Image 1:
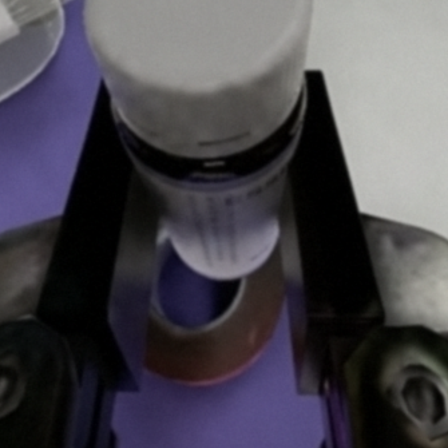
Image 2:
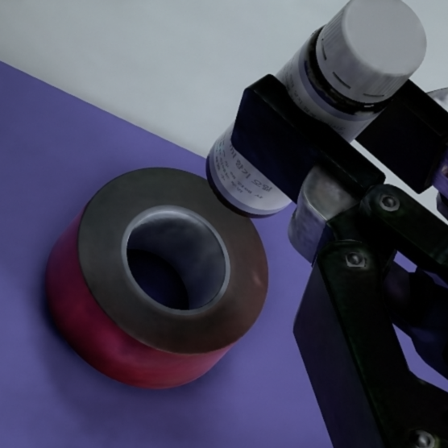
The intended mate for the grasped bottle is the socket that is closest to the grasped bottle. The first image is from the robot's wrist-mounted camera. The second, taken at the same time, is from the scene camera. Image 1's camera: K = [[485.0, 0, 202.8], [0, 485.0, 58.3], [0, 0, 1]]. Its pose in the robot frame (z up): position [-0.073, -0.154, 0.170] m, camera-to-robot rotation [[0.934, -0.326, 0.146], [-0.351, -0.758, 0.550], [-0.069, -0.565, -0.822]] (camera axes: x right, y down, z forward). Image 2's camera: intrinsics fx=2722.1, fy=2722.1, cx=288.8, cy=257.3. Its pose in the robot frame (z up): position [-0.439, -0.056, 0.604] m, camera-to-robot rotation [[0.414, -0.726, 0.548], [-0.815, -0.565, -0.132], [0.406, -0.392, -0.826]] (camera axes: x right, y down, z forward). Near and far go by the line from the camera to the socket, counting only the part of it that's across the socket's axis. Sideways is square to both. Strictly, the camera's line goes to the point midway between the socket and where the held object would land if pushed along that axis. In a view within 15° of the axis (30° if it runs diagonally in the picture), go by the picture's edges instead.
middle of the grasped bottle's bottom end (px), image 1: (224, 225)
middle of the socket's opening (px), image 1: (193, 271)
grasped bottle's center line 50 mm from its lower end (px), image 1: (211, 123)
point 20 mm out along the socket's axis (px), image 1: (186, 254)
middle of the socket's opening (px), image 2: (177, 259)
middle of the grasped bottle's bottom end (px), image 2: (247, 177)
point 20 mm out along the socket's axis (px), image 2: (207, 227)
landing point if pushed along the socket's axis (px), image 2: (196, 231)
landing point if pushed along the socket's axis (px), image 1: (228, 259)

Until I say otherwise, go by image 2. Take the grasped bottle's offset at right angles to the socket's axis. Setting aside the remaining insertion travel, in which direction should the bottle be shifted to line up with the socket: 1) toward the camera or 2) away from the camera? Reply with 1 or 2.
1

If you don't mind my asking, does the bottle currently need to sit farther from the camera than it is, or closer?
closer

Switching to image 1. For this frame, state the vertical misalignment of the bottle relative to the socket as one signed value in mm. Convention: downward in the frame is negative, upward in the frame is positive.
+3.1 mm

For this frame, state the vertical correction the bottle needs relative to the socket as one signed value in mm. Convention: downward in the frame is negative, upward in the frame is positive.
-3.1 mm
